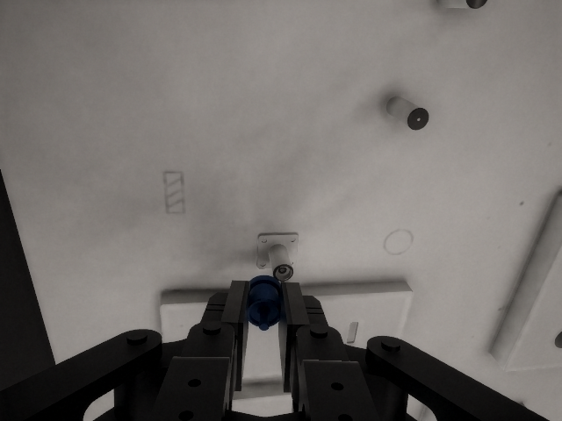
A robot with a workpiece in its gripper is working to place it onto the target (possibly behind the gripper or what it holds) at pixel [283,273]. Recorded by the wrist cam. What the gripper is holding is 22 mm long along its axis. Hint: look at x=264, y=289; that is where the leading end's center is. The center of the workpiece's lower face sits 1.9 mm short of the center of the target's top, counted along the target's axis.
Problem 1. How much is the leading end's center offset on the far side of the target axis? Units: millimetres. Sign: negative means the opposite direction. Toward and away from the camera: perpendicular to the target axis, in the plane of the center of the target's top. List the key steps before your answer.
Leading end at x=264, y=289, target at x=283, y=273
Gap along the axis ≈ 1.9 mm
Pushed straight on, it lands at x=263, y=286
Its miss has a component of 8.1 px to the far side
Scale that way ≈ 1.95 px/mm
Offset = 8.1 / 1.95 = 4.2 mm
=> 4.2

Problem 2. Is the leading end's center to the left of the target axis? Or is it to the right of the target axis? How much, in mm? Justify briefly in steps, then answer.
Leading end at x=264, y=289, target at x=283, y=273
Gap along the axis ≈ 1.9 mm
Pushed straight on, it lands at x=263, y=286
Its miss has a component of 22.2 px left
Scale that way ≈ 2.48 px/mm
Offset = 22.2 / 2.48 = 9.0 mm
=> 9.0 mm left

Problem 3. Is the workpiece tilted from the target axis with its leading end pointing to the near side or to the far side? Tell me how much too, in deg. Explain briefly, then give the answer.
Leading end at x=264, y=289
20 mm back along its center line: x=263, y=322
If it were straight, that would be at x=270, y=325
The difference has a component of 3.8 px to the near side
At about 2.06 px/mm, that's 3.8 / 2.06 = 1.8 mm
Its tail end leans asin(1.8 / 20) = 5° that way, so its leading end points to the far side
=> 5° to the far side
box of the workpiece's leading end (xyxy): [246, 274, 282, 304]
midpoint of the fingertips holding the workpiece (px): x=264, y=313
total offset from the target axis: 9.9 mm
